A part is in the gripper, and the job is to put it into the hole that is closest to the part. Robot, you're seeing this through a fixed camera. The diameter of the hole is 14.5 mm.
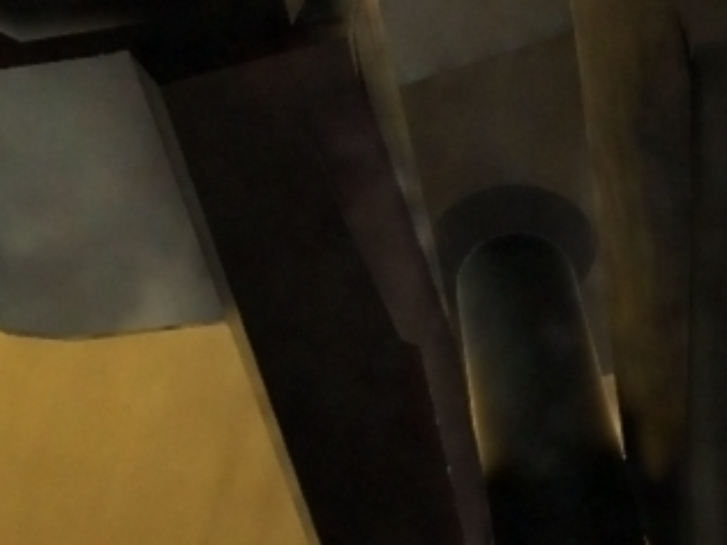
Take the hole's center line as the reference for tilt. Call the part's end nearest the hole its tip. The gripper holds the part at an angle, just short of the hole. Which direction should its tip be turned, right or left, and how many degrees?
Right, 3 degrees
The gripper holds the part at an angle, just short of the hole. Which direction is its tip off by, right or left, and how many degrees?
Left, 3 degrees
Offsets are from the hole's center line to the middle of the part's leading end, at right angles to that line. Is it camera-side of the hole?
No.
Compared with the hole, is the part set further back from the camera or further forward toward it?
Further back
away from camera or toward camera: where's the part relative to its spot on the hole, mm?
away from camera, 1 mm
